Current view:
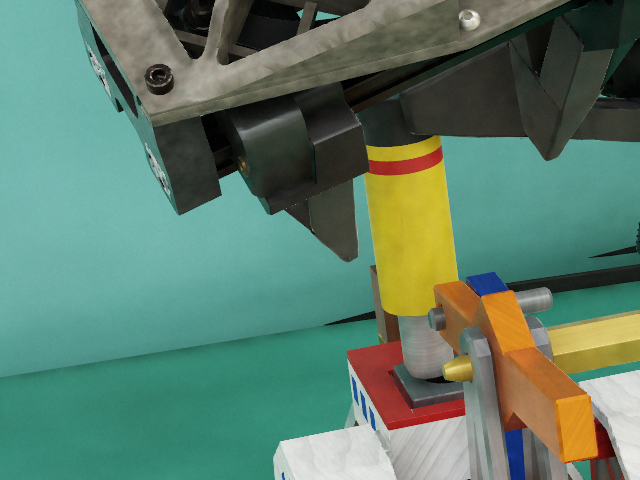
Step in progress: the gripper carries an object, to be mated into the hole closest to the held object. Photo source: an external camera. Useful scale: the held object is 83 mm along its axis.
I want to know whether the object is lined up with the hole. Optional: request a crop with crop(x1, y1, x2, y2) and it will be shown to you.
crop(320, 200, 600, 480)
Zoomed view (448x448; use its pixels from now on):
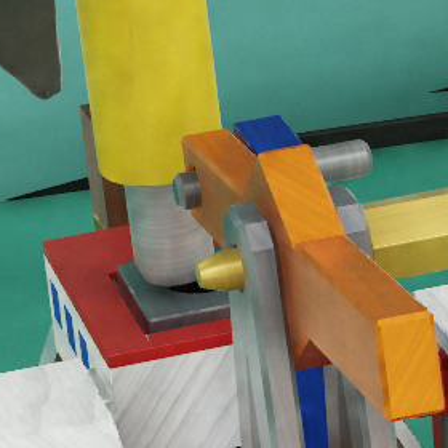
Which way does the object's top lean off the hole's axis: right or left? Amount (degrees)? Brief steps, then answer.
Lower end at (176, 271)
30 mm back along its center line: (155, 113)
If it were straight, that would be at (157, 112)
The difference has a component of 2.6 px left
At about 5.82 px/mm, that's 2.6 / 5.82 = 0.4 mm
Its top leans asin(0.4 / 30) = 1° that way, so its lower end points right
Answer: 1° left
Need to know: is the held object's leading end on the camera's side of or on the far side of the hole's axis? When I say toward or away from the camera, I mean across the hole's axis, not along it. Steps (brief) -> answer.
Lower end at (176, 271), hole at (202, 276)
Gap along the axis ≈ 2.0 mm
Pushed straight in, it lands at (177, 282)
Its miss has a component of 3.3 px towards the camera
Scale that way ≈ 2.31 px/mm
Offset = 3.3 / 2.31 = 1.4 mm
Answer: Camera's side
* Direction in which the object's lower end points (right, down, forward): [0.14, 0.93, 0.34]
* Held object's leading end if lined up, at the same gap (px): (200, 265)
